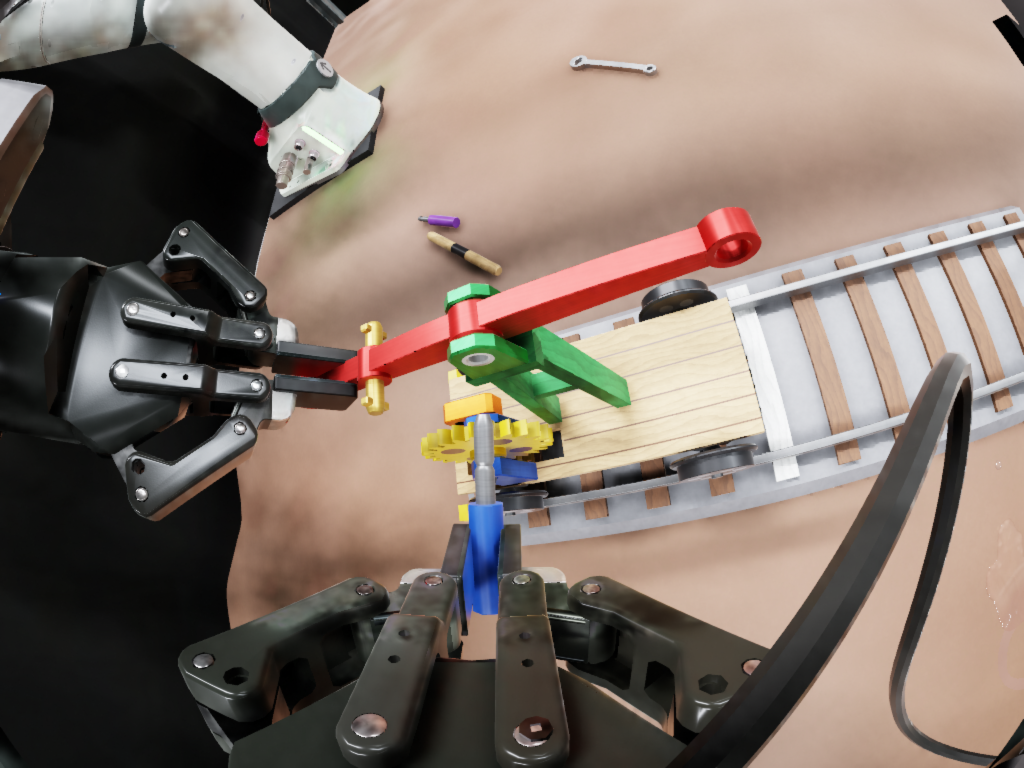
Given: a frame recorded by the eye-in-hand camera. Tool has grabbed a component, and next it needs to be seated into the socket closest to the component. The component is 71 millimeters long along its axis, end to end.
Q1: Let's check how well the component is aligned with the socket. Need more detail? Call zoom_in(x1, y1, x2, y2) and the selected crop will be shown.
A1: zoom_in(400, 320, 580, 500)
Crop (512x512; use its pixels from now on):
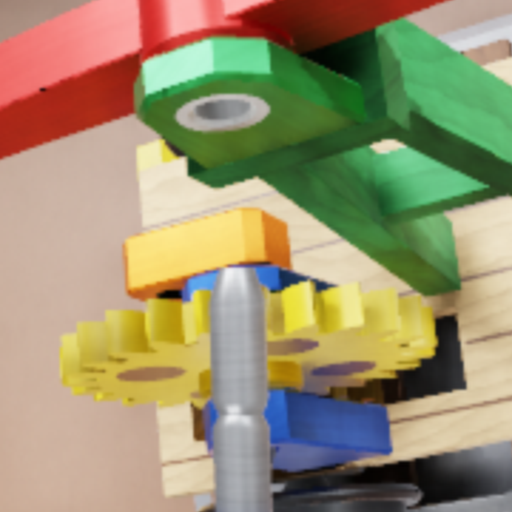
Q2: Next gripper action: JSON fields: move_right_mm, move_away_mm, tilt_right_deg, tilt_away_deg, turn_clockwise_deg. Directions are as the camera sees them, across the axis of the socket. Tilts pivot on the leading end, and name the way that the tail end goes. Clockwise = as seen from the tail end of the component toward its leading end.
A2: {"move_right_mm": 0.1, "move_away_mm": -1.9, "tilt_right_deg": 4, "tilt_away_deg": -13, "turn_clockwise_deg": 0}
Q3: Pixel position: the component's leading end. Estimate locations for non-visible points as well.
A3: x=236, y=268
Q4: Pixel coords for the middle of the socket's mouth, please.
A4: x=222, y=112
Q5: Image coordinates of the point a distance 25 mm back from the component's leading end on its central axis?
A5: x=242, y=470
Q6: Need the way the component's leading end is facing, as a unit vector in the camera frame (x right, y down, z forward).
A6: [-0.03, -0.99, 0.11]
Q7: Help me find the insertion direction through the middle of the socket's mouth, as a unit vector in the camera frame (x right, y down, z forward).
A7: [-0.11, -0.94, 0.33]
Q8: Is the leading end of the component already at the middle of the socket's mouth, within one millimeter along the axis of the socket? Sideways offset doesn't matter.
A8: No
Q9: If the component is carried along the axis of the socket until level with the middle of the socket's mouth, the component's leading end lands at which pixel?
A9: x=221, y=118
